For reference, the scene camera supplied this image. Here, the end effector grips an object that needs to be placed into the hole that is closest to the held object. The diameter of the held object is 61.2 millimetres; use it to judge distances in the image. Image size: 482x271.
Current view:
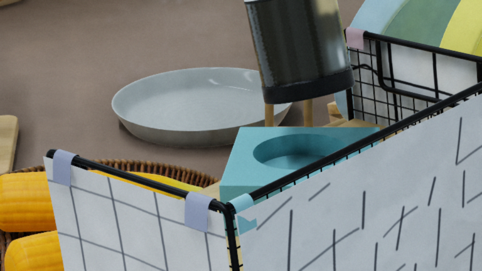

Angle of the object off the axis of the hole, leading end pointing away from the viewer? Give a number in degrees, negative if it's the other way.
-14
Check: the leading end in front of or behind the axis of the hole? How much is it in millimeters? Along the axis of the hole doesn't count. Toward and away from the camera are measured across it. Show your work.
Leading end at (310, 94), hole at (300, 151)
Gap along the axis ≈ 38.2 mm
Pushed straight in, it lands at (312, 148)
Its miss has a component of 2.7 px away from the viewer
Scale that way ≈ 0.56 px/mm
Offset = 2.7 / 0.56 = 4.8 mm
=> Behind, 4.8 mm
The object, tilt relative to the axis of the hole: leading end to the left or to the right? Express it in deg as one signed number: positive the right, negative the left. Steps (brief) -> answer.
Leading end at (310, 94)
50 mm back along its center line: (294, 20)
If it were straight, that would be at (307, 21)
The difference has a component of 13.0 px to the left
At about 1.54 px/mm, that's 13.0 / 1.54 = 8.4 mm
Its back end leans asin(8.4 / 50) = 10° that way, so its leading end points to the right
=> 10
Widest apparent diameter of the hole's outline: 96 px
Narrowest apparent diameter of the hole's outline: 36 px
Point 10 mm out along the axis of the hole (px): (300, 137)
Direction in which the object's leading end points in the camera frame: [0.21, 0.97, 0.11]
